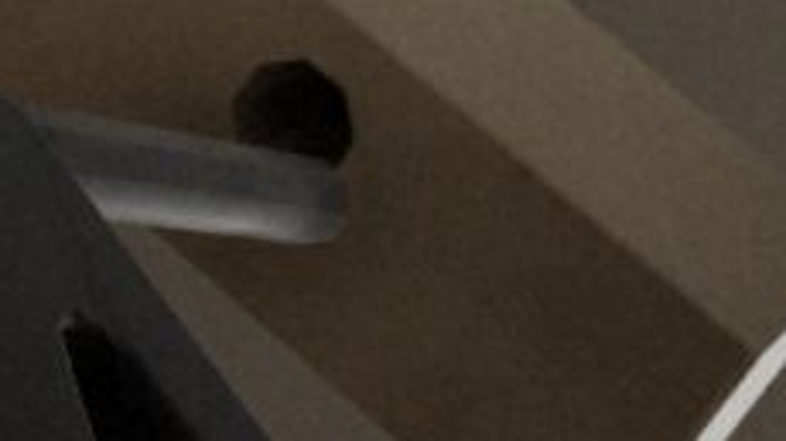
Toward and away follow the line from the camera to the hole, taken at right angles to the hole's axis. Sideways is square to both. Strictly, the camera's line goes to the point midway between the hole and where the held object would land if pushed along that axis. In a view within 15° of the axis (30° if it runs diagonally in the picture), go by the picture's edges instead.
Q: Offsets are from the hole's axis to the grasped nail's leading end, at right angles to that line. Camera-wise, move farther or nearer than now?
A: Farther

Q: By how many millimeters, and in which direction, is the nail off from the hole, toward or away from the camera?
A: 4.6 mm toward the camera

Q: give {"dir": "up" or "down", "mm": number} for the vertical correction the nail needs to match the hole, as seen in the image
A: {"dir": "up", "mm": 5.1}

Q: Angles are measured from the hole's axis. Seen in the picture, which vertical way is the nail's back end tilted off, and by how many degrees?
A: Up, 14°

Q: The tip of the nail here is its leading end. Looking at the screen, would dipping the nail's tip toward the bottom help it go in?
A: No
